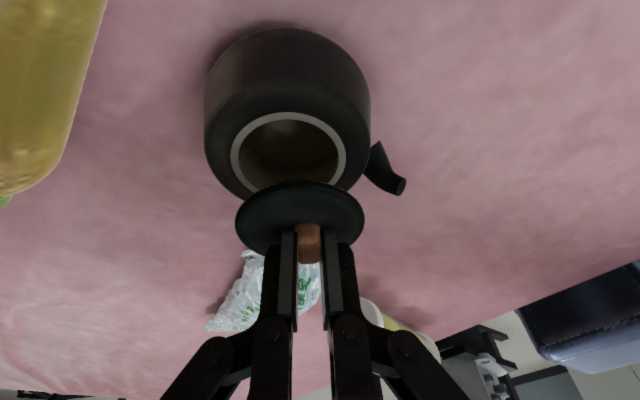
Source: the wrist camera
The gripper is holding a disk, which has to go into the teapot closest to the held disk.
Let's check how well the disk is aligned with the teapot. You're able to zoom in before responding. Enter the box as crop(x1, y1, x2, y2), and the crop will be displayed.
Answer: crop(130, 90, 340, 300)
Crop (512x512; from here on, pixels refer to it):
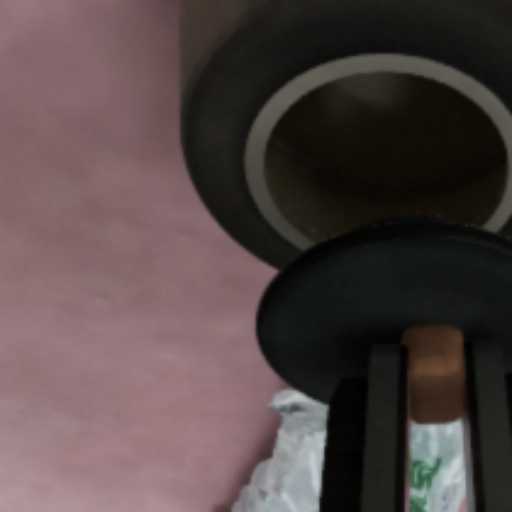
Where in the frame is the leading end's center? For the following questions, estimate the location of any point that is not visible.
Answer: (414, 286)
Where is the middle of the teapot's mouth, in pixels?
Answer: (387, 177)
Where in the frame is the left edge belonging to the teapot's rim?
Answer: (263, 178)
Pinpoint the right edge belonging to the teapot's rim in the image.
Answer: (509, 177)
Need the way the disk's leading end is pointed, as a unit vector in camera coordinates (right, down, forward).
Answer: [-0.07, -0.76, 0.65]
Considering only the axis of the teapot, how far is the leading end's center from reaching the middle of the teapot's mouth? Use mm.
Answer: 20.0 mm
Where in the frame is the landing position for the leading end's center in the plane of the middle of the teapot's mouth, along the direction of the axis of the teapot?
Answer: (412, 219)
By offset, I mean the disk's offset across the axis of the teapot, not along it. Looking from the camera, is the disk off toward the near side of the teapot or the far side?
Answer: Far side
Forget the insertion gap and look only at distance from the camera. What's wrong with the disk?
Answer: Too far from the camera.
